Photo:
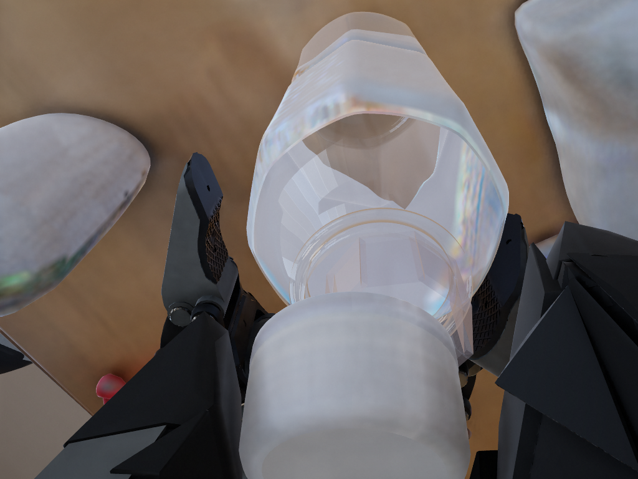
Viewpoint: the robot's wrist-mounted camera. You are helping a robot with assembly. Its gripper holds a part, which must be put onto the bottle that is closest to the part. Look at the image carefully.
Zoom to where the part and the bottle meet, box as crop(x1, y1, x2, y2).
crop(130, 89, 520, 479)
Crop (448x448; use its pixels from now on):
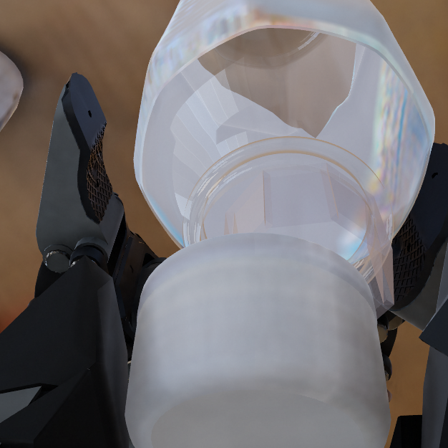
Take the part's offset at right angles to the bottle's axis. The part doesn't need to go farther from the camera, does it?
Yes, it does.
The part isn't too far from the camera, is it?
No, it isn't.
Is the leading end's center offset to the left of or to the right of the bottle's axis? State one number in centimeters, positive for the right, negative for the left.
-0.7
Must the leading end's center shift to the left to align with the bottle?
no
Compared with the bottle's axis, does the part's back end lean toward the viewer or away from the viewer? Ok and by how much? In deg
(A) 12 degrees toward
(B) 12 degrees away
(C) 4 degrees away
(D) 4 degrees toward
B
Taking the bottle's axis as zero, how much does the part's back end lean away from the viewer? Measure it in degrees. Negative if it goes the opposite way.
+12
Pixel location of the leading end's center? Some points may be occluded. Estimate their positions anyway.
(255, 311)
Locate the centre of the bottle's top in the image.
(309, 285)
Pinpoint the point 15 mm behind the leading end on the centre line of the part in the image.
(256, 423)
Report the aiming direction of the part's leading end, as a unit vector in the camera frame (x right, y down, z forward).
[0.04, -0.65, 0.76]
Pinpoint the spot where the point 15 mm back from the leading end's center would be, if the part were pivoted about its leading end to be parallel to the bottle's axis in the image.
(256, 405)
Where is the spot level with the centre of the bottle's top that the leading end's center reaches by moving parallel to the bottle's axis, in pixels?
(255, 283)
